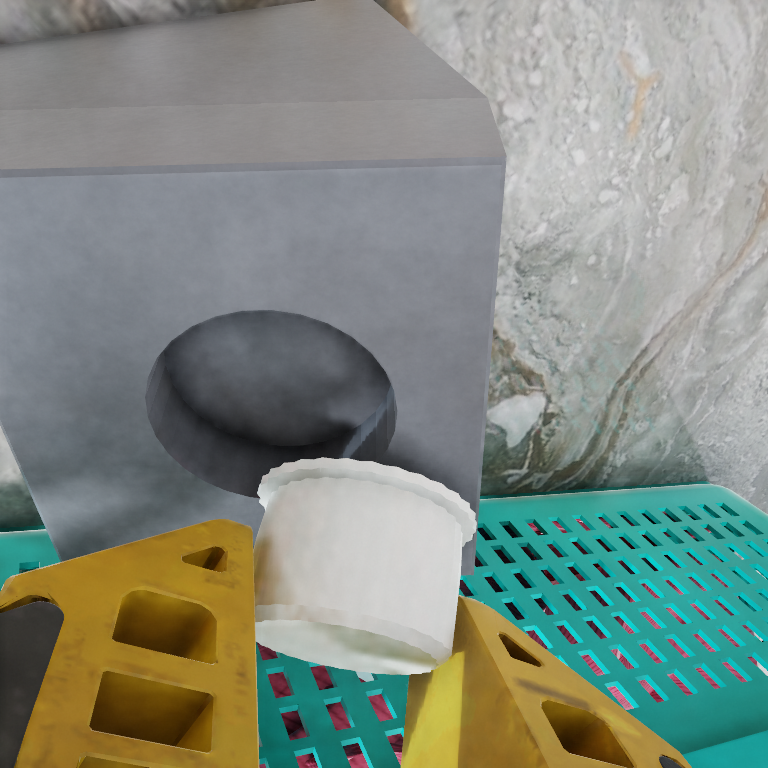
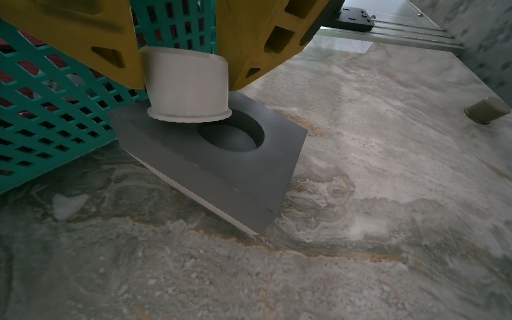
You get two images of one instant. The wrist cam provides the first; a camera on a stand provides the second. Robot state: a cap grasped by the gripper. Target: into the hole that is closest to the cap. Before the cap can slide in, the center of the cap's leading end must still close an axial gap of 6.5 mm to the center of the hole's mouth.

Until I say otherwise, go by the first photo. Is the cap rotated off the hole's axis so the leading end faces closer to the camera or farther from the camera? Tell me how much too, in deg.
21° closer
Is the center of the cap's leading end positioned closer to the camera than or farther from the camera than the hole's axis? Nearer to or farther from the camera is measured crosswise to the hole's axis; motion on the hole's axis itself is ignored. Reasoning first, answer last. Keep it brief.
The first photo: leading end at [367, 507], hole at [272, 414]
The second photo: leading end at [193, 112], hole at [232, 126]
Let g be the gap along the axis, d the offset away from the first photo's camera, and s the offset to the right in the first photo
s ≈ 15.0 mm
In the first photo it looks 11.8 mm out along the axis: 0.66 g + 0.74 d - 0.07 s = 11.8
In the second photo it looks -17.5 mm across the axis (right is positive): -0.87 d - 0.5 s = -17.5
Solving: g = 6.6 mm, d = 11.5 mm
Answer: farther
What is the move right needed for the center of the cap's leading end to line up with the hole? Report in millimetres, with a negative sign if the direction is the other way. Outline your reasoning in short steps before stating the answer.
Leading end at [367, 507], hole at [272, 414]
Gap along the axis ≈ 6.5 mm
Pushed straight in, it lands at [367, 476]
Its miss has a component of 99.2 px right
Scale that way ≈ 6.61 px/mm
Offset = 99.2 / 6.61 = 15.0 mm
Answer: -15.0
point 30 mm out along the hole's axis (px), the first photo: [246, 583]
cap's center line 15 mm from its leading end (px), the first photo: [349, 606]
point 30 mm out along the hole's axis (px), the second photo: [248, 64]
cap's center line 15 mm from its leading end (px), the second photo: [188, 72]
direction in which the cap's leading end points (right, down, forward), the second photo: [-0.08, 0.87, 0.48]
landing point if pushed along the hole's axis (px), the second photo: [192, 124]
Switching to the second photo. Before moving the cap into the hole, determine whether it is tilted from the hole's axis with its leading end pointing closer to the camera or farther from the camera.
closer
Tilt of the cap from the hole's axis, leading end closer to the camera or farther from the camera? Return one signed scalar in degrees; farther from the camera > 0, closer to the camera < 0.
-19
